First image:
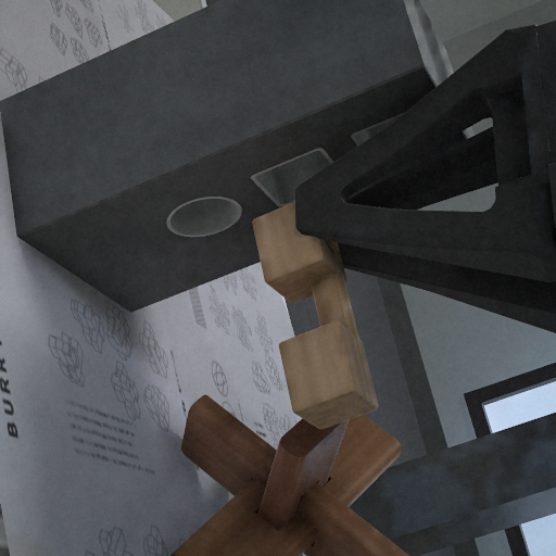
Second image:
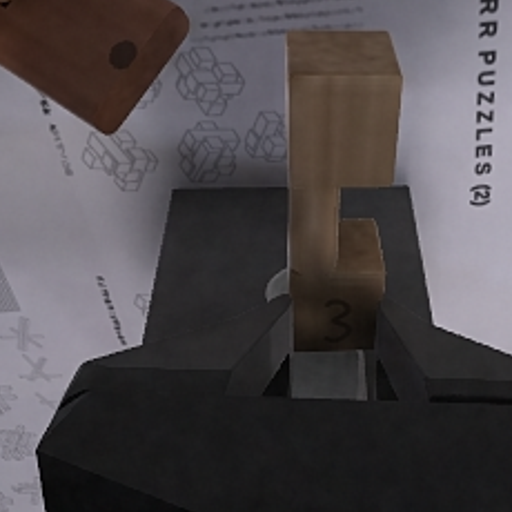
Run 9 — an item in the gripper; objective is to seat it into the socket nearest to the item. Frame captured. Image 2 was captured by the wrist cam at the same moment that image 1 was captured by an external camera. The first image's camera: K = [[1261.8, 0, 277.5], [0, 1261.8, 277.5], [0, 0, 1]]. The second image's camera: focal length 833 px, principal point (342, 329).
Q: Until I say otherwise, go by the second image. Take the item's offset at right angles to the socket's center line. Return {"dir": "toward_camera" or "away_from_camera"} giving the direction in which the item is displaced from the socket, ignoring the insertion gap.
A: {"dir": "away_from_camera"}
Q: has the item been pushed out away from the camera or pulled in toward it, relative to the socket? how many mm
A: pushed out away from the camera, 4.3 mm
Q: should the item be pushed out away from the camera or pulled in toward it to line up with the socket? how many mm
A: pulled in toward the camera, 4.3 mm
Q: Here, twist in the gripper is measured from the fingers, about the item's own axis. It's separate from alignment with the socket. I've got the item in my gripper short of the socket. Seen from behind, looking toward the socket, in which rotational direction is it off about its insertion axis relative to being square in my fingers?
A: Counter-clockwise
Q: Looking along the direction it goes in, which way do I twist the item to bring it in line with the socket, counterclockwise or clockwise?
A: Twist it 2° clockwise.
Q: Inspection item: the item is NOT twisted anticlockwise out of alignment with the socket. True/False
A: False
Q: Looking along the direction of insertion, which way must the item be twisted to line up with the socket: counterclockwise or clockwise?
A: clockwise
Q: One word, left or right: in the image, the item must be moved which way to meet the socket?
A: left
